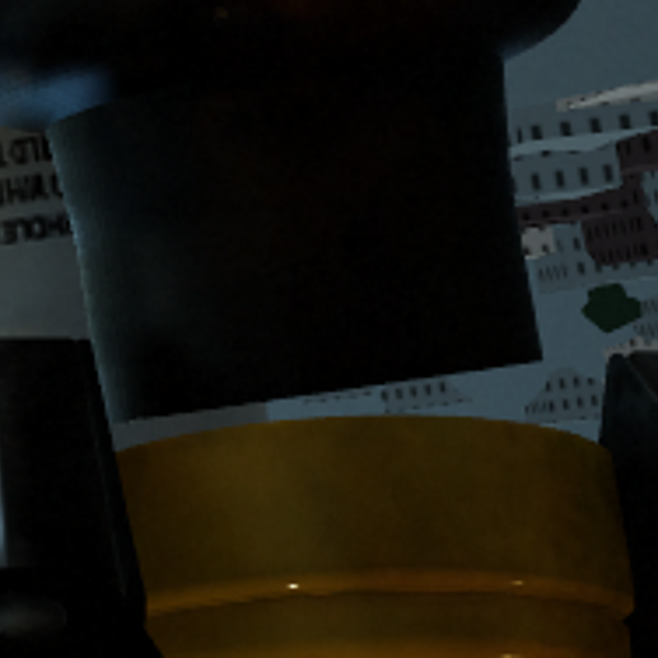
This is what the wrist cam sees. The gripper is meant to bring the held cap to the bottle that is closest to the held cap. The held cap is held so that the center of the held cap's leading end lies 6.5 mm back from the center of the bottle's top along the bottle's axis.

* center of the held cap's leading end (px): (328,487)
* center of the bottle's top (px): (321,394)
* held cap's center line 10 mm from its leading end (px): (340,630)
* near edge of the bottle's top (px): (321,395)
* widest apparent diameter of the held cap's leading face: 570 px
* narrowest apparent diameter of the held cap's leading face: 128 px
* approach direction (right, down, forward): [-0.14, -0.98, 0.16]
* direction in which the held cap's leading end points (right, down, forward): [-0.02, -0.91, 0.41]
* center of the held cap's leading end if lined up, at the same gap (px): (336,486)
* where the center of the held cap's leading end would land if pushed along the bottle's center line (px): (313,395)
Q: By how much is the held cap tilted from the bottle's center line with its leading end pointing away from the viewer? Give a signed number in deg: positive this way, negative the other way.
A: 15
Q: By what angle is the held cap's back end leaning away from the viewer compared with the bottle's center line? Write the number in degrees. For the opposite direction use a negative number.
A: -15
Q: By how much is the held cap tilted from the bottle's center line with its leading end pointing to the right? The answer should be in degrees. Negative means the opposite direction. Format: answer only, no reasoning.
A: 4
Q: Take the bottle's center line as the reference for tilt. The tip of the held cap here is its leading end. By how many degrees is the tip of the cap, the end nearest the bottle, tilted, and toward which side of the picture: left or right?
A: 4° to the right
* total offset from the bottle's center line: 0.06 cm
